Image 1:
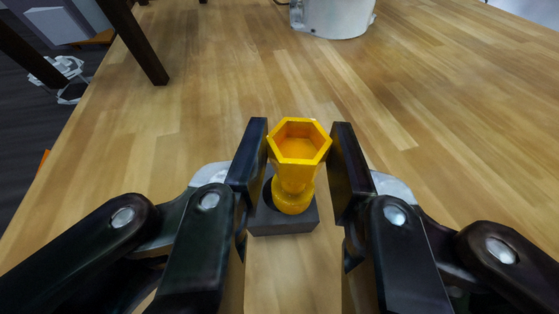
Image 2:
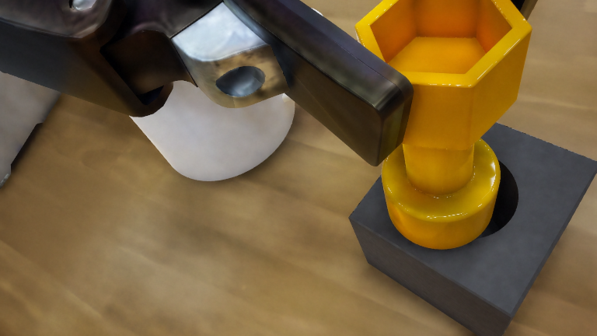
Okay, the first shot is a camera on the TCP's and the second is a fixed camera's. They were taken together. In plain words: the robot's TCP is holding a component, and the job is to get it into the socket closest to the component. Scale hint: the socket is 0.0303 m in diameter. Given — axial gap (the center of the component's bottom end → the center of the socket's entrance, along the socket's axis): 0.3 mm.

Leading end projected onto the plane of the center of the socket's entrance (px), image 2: [438, 204]
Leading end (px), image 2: [438, 203]
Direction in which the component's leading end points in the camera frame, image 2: [0.27, 0.51, 0.82]

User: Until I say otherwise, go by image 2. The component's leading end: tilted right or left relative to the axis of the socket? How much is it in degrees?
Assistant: 0°

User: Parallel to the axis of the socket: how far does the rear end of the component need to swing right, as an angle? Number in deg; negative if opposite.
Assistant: 0
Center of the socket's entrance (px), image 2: [461, 191]
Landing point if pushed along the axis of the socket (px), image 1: [291, 195]
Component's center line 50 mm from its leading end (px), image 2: [436, 91]
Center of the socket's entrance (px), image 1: [282, 192]
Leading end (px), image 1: [291, 195]
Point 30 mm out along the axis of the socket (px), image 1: [282, 173]

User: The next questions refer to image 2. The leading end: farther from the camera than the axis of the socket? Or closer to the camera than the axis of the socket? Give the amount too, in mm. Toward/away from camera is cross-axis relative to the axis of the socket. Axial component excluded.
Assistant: Closer, 4.3 mm

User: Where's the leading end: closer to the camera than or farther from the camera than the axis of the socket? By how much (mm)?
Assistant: Closer, 4.3 mm
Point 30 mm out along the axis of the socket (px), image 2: [464, 132]
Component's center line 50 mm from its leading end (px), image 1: [296, 159]

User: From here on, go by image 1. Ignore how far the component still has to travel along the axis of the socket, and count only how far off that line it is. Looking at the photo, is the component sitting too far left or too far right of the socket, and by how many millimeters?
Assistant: Too far right, 7.2 mm

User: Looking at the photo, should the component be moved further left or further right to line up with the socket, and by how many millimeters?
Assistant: Further left, 7.2 mm
